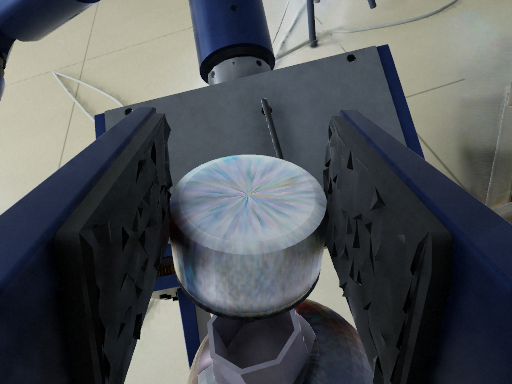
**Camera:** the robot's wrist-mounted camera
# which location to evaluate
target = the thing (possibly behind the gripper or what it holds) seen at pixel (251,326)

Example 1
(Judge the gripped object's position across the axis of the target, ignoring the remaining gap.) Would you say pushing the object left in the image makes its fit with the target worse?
No

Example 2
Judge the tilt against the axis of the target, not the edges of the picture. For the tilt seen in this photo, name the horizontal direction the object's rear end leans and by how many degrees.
Right, 14.1°

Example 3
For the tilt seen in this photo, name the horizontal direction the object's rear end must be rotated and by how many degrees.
Left, 14.1°

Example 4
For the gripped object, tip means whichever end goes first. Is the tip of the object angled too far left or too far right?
Too far left

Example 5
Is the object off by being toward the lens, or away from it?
Toward the lens, 4 mm.
